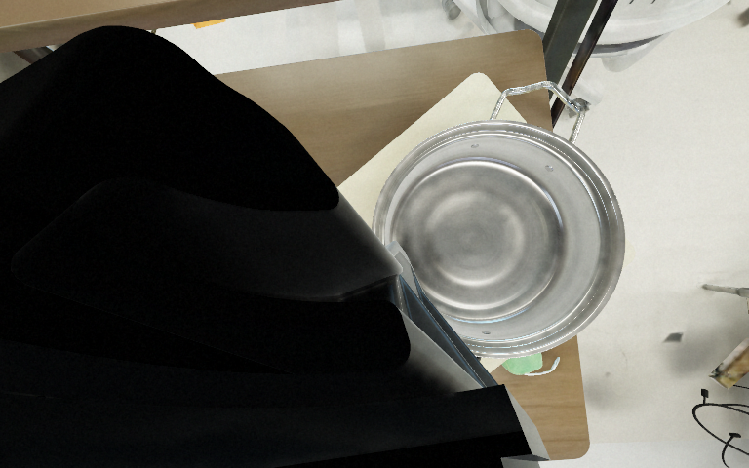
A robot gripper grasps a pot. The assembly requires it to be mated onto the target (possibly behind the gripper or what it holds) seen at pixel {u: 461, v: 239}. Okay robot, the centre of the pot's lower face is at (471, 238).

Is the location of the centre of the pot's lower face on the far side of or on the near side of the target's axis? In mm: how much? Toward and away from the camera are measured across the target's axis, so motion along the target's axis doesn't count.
Far side, 0.1 mm

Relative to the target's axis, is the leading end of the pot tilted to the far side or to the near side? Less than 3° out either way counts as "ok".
Far side

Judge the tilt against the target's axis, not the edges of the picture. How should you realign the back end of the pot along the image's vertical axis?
Tilt it down

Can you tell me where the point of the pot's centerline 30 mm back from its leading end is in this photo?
(488, 235)

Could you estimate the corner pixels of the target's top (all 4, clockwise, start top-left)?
(290, 224), (480, 66), (642, 255), (442, 412)

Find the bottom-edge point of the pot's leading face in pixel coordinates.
(468, 318)

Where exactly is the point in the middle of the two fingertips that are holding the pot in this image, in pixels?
(390, 250)

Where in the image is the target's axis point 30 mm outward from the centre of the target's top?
(480, 240)

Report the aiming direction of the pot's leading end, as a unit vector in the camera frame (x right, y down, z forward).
[0.16, 0.06, 0.99]

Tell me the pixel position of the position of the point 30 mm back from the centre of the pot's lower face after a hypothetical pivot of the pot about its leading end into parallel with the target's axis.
(497, 239)

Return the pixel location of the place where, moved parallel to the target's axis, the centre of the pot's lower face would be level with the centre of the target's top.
(461, 238)

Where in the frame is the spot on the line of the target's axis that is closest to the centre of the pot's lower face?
(471, 240)
